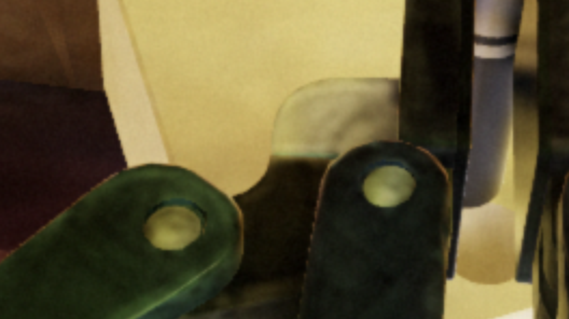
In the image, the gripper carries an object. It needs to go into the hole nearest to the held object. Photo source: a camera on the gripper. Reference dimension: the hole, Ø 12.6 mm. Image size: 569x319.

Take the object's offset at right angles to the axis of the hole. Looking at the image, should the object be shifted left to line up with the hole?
No
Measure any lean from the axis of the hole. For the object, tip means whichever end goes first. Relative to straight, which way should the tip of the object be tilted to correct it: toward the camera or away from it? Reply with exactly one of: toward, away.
away
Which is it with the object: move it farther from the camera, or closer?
Move it closer to the camera, 4 mm.
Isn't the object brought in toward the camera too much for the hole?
No
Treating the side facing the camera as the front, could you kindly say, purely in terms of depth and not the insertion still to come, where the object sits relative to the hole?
Behind it
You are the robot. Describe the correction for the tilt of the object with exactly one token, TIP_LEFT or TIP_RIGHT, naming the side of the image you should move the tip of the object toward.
TIP_LEFT
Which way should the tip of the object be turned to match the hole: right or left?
Left
